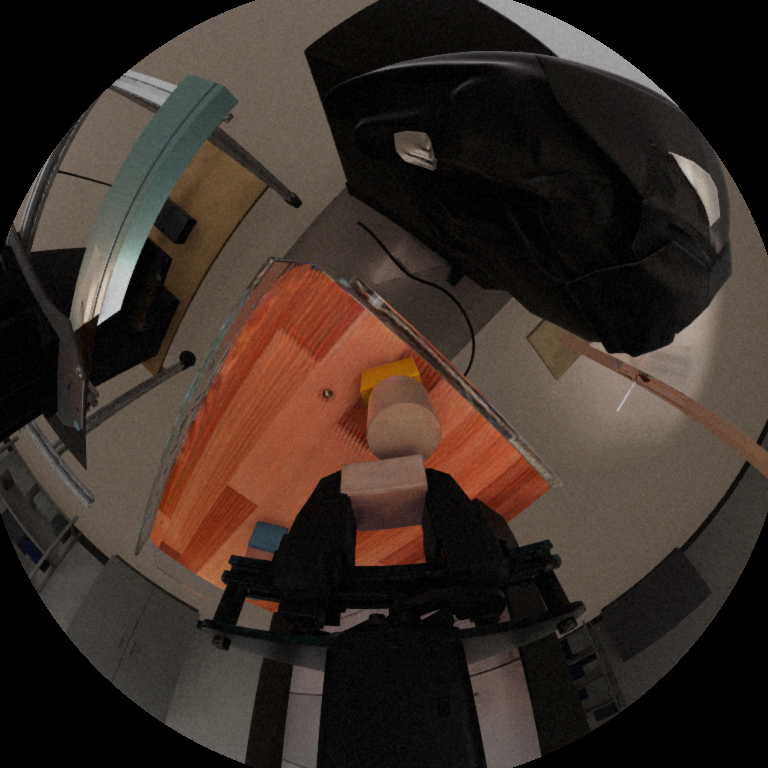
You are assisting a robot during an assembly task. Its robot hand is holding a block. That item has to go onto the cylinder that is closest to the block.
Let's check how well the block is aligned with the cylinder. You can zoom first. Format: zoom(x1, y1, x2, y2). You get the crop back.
zoom(250, 350, 460, 560)
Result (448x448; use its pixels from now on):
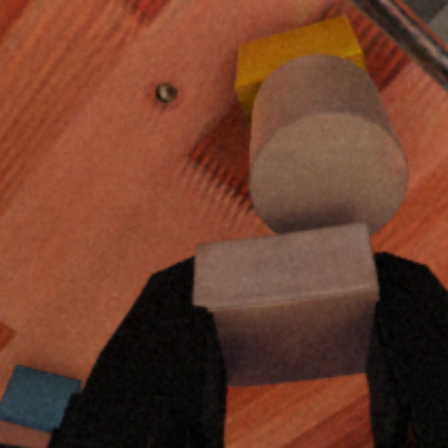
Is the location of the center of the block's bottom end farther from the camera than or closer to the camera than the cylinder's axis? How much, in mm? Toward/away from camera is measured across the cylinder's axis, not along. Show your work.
Leading end at (291, 280), cylinder at (329, 186)
Gap along the axis ≈ 4.3 mm
Pushed straight on, it lands at (290, 266)
Its miss has a component of 75.6 px farther from the camera
Scale that way ≈ 4.29 px/mm
Offset = 75.6 / 4.29 = 17.6 mm
Final answer: 17.6 mm farther
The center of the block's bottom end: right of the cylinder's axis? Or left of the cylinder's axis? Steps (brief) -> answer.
Leading end at (291, 280), cylinder at (329, 186)
Gap along the axis ≈ 4.3 mm
Pushed straight on, it lands at (290, 266)
Its miss has a component of 46.8 px left
Scale that way ≈ 5.4 px/mm
Offset = 46.8 / 5.4 = 8.7 mm
Final answer: left
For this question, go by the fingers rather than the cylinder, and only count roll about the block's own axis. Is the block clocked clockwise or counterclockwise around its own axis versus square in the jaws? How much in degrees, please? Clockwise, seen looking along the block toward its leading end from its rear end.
6° counterclockwise
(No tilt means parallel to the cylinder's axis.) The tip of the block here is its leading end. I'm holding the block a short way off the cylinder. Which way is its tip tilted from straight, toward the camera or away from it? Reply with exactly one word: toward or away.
toward
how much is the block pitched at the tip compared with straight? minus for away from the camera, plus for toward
+12°
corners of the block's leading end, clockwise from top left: (194, 240), (366, 218), (373, 311), (230, 328)
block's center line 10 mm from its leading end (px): (294, 324)
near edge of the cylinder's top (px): (323, 112)
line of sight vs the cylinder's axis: 33°
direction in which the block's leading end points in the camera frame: [-0.05, -0.55, 0.83]
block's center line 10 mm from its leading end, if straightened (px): (293, 317)
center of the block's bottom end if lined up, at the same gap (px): (332, 199)
